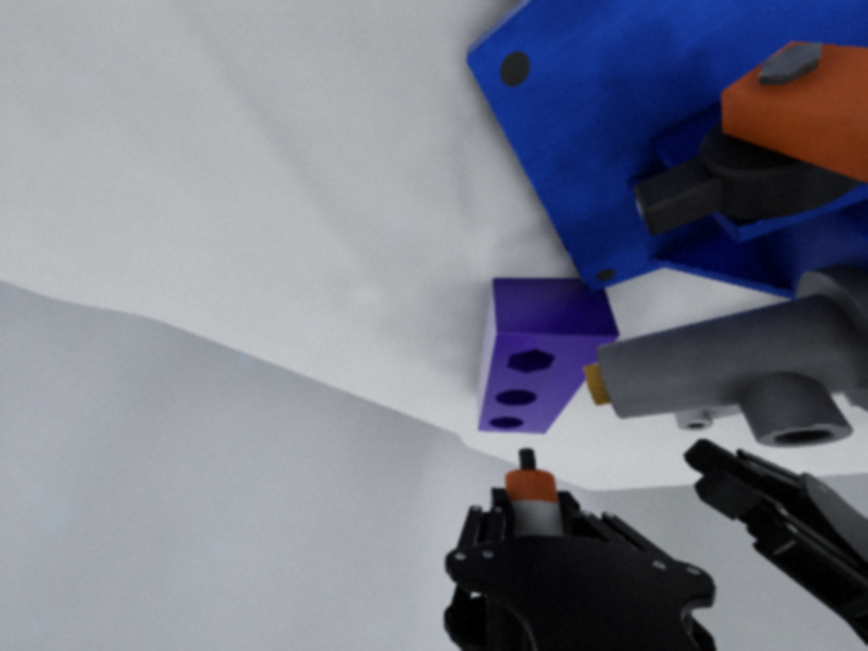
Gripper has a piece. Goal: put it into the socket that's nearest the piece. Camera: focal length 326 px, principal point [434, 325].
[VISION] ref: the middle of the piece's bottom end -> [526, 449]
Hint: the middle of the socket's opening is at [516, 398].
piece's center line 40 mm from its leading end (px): [535, 530]
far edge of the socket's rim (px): [516, 405]
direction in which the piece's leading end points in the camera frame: [0.05, -0.81, 0.58]
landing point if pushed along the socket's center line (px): [520, 397]
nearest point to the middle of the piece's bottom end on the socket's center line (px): [520, 449]
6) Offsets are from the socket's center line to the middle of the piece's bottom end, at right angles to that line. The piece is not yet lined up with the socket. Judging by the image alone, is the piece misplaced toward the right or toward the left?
Toward the right
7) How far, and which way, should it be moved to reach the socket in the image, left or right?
3.1 mm left
